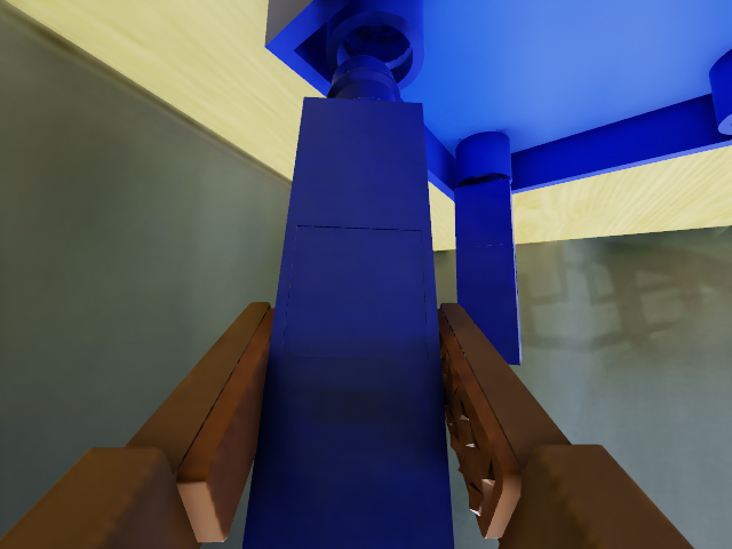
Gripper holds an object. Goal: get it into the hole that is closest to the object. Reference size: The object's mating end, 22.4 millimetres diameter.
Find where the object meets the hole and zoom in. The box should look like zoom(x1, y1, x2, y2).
zoom(190, 0, 640, 450)
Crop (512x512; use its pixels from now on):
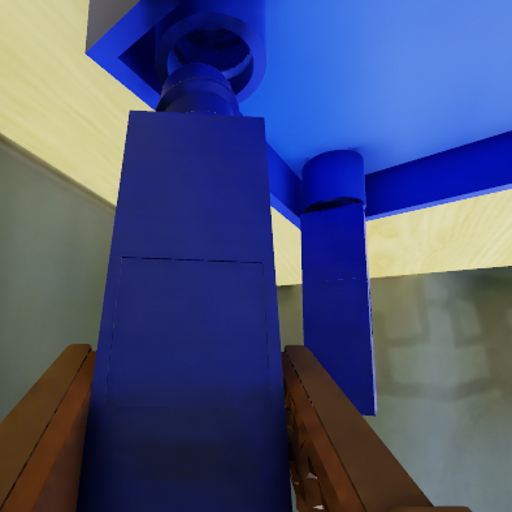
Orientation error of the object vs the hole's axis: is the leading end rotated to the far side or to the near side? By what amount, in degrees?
13° to the far side
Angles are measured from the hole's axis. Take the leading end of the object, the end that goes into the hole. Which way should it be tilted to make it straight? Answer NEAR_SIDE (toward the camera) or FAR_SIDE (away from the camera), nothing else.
NEAR_SIDE
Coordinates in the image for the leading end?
[196, 98]
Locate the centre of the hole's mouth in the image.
[210, 69]
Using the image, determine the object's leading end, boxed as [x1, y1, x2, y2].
[161, 61, 232, 129]
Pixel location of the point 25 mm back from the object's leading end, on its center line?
[194, 166]
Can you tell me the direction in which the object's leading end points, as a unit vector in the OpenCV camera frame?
[0.02, -0.93, 0.37]
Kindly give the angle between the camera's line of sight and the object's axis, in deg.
36
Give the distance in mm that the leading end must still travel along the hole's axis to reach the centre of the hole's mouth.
8.3 mm
